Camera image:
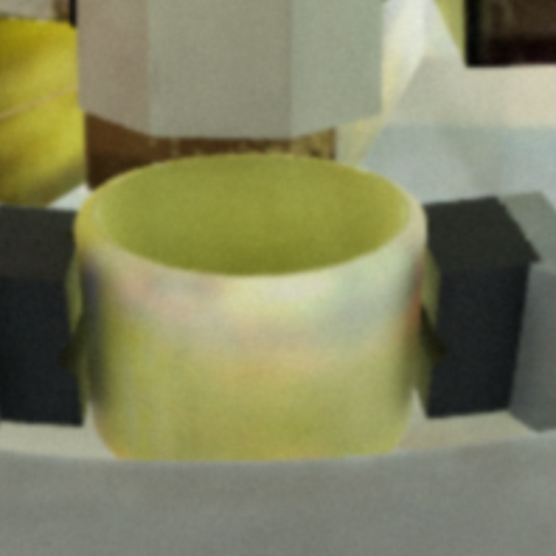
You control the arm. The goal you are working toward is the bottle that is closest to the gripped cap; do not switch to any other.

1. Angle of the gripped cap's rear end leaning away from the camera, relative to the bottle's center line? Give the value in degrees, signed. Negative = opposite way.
2.9

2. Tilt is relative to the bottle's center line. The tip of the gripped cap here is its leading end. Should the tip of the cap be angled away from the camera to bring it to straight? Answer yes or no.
yes

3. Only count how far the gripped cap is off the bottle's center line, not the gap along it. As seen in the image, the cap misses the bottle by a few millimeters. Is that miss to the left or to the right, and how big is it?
To the right, 1.6 mm

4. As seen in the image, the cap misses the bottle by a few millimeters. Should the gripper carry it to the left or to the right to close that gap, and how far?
To the left, 1.6 mm
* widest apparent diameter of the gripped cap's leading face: 353 px
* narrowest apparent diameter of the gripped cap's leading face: 136 px
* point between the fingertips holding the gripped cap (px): (249, 260)
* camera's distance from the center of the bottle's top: 8.0 cm
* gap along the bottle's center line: 11.1 mm
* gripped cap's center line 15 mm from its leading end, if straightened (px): (251, 338)
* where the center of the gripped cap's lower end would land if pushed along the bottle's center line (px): (249, 96)
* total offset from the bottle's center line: 2.4 mm
